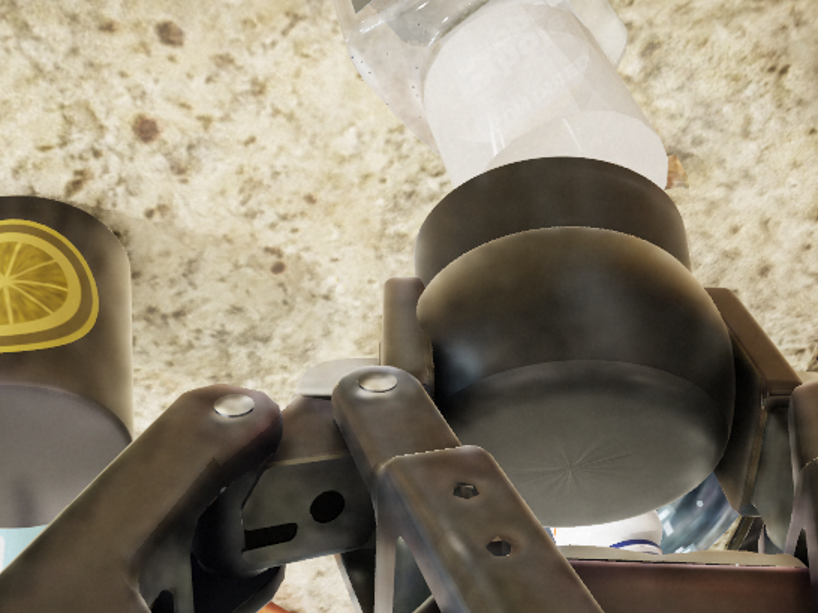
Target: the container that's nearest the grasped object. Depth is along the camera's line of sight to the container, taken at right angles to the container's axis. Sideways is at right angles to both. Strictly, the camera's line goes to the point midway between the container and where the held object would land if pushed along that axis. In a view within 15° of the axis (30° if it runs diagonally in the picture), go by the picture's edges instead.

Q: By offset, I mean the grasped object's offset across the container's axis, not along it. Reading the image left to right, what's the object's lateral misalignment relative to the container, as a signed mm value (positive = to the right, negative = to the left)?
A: -8.2 mm

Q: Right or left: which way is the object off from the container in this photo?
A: It's off to the left.

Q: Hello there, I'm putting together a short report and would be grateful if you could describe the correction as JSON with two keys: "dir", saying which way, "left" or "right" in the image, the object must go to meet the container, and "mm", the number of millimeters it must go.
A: {"dir": "right", "mm": 8.2}

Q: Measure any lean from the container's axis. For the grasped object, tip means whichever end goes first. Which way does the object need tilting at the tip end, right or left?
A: Left

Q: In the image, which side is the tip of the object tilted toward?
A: Right

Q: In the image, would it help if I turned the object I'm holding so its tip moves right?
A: No

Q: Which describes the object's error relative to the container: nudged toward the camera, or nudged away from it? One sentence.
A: It's nudged toward the camera.

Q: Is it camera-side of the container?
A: Yes.

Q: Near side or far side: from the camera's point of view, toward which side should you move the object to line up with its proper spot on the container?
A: Far side
